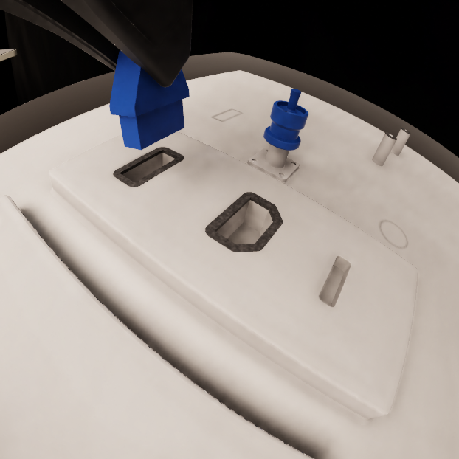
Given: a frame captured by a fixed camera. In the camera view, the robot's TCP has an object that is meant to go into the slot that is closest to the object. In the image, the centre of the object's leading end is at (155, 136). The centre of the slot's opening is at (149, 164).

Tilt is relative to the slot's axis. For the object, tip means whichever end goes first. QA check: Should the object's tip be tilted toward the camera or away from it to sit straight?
The tip should be tilted 8° away from the camera.
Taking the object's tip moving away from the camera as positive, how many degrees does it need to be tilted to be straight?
8°
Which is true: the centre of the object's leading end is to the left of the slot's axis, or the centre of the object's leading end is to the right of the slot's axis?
right
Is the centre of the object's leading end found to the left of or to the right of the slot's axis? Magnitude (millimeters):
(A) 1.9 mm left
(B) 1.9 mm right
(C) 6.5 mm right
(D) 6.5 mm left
B
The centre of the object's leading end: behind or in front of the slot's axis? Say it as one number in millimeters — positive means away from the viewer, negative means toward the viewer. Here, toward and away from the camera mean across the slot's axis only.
-3.9
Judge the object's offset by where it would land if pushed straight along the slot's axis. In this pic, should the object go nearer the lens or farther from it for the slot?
Farther
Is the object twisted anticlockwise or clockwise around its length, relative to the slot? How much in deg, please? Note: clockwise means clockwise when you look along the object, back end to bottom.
anticlockwise, 4°
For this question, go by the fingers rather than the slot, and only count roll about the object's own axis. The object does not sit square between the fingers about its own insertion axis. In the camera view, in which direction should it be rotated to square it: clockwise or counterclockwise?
Clockwise
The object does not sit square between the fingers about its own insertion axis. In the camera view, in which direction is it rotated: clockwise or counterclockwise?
Counterclockwise
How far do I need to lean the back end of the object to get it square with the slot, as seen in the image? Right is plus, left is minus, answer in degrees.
7°
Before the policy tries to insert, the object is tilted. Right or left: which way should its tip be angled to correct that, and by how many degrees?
Left, 7 degrees
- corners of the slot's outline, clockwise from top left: (119, 173), (162, 149), (178, 157), (134, 182)
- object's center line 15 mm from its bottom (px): (149, 85)
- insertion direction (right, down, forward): [-0.12, 0.64, 0.76]
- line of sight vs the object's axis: 70°
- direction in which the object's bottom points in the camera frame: [0.03, 0.73, 0.68]
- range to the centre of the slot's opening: 8.7 cm
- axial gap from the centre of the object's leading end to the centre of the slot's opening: 12.5 mm
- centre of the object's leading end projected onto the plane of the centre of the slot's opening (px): (155, 171)
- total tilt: 10°
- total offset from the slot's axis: 4.4 mm
